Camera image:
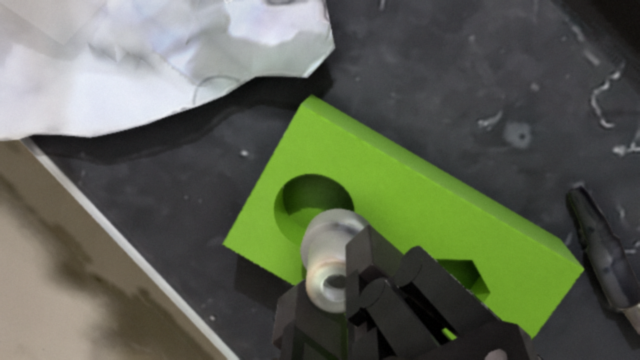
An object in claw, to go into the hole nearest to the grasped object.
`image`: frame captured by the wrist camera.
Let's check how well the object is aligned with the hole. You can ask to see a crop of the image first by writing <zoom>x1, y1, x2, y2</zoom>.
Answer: <zoom>220, 150, 420, 350</zoom>
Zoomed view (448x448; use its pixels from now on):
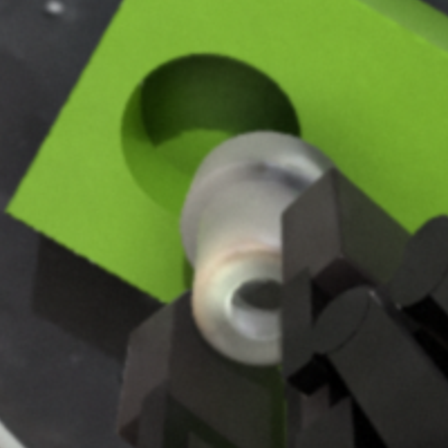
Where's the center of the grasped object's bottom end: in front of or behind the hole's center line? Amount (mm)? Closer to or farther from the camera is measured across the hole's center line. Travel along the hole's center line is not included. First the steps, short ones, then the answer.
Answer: Leading end at [271, 204], hole at [210, 140]
Gap along the axis ≈ 2.8 mm
Pushed straight in, it lands at [273, 197]
Its miss has a component of 36.5 px away from the viewer
Scale that way ≈ 7.53 px/mm
Offset = 36.5 / 7.53 = 4.8 mm
=> Behind, 4.8 mm
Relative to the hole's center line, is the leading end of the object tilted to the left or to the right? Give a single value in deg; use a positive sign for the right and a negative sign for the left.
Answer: +2
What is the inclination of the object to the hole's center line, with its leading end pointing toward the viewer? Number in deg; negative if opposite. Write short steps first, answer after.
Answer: If it were straight, the object would be seen about 19° from end-on
It's seen about 27° from end-on
Its tail end leans 27 - 19 = 8° away from the viewer, so its leading end points toward the viewer
=> +8
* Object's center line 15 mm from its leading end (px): [253, 260]
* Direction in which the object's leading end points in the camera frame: [0.17, -0.35, 0.92]
